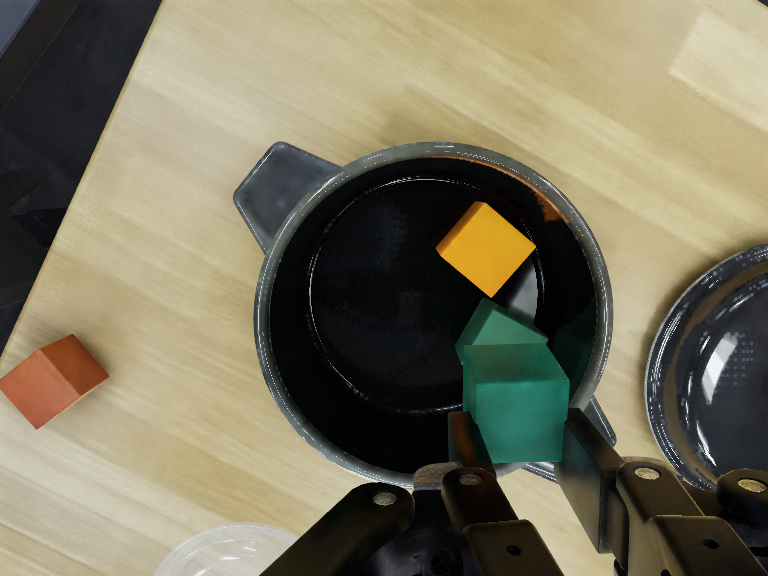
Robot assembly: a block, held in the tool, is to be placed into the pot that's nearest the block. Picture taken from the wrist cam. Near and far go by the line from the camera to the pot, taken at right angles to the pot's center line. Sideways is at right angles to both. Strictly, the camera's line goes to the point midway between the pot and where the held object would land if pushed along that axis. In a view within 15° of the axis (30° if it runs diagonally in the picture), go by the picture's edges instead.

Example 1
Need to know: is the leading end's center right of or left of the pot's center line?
Right
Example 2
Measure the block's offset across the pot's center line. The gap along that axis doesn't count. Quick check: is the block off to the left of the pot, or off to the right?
It's off to the right.
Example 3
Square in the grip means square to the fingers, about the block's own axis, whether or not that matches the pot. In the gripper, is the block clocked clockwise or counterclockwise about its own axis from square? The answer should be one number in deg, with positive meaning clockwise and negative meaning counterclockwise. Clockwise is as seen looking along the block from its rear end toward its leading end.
+0.3
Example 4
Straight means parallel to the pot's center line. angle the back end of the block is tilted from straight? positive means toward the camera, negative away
-7.5°
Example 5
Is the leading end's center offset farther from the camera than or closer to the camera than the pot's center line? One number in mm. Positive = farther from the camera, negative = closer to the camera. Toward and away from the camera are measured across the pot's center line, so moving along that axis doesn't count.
+20
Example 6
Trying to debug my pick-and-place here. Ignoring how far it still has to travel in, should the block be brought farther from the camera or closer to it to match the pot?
Closer
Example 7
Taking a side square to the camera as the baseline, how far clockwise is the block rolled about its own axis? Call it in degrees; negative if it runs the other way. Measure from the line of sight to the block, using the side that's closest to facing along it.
+21.6
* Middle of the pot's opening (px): [433, 327]
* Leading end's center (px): [503, 380]
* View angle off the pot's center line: 14.5°
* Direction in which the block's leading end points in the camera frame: [0.01, -0.31, 0.95]
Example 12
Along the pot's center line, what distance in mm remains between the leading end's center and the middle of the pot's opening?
Can't tell exactly when looking along the axis: about 9 to 29 mm. A look from the side would settle it.
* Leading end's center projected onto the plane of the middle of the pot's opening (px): [493, 363]
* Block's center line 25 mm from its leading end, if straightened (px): [520, 411]
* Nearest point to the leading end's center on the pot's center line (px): [437, 340]
